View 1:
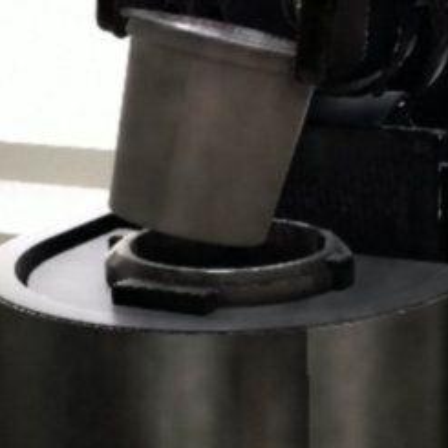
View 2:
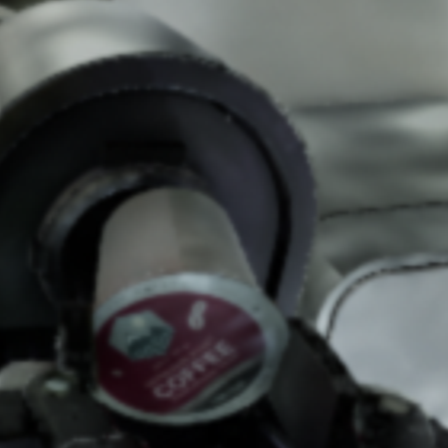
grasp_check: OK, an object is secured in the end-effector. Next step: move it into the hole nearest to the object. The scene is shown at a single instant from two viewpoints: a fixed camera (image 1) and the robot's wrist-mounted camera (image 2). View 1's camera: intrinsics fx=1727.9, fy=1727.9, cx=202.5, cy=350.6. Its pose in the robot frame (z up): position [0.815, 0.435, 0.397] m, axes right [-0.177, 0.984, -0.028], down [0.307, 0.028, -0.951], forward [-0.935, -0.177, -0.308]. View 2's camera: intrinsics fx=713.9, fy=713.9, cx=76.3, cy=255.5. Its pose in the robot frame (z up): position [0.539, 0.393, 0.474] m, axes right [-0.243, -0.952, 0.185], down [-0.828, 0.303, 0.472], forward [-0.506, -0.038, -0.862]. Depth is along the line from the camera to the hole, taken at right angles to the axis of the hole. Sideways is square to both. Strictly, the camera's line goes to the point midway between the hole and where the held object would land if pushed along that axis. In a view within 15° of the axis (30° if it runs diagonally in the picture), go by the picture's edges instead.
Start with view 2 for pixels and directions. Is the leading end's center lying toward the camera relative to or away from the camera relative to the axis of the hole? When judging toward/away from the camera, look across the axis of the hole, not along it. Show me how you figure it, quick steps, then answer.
View 2: leading end at (166, 241), hole at (136, 258)
View 1: leading end at (186, 224), hole at (227, 242)
Let g be the gap along the axis, d the offset away from view 2's camera, and s the offset to the right in view 2
s ≈ 9.8 mm
In view 2 it looks -0.3 mm out along the axis: 0.54 g + 0.84 d - 0.04 s = -0.3
In view 1 it looks 4.4 mm out along the axis: 0.97 g + 0.25 d - 0.02 s = 4.4
Solving: g = 5.6 mm, d = -3.5 mm
Answer: toward

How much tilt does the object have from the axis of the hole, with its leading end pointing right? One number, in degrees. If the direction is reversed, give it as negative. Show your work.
Leading end at (166, 241)
30 mm back along its center line: (176, 313)
If it were straight, that would be at (202, 296)
The difference has a component of 30.3 px left
At about 4.04 px/mm, that's 30.3 / 4.04 = 7.5 mm
Its back end leans asin(7.5 / 30) = 14° that way, so its leading end points right
Answer: 14

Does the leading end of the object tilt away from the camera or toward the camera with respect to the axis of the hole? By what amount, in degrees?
toward, 2°

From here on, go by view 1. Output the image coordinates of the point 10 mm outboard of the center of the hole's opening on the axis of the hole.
(226, 201)

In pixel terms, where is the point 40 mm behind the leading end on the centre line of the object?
(224, 53)

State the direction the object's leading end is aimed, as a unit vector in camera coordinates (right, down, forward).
[-0.22, 0.95, 0.24]

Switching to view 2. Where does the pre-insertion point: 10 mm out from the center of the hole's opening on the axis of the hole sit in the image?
(146, 275)

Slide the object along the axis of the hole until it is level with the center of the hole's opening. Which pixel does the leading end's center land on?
(160, 232)

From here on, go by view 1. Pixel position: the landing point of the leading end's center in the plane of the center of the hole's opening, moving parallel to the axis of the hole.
(187, 248)

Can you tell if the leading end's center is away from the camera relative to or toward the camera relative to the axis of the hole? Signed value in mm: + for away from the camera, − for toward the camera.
-4.3

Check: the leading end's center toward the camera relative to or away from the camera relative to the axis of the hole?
toward

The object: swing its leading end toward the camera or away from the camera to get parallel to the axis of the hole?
away

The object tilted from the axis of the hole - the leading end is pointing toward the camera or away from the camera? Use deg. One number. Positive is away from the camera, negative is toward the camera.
-3
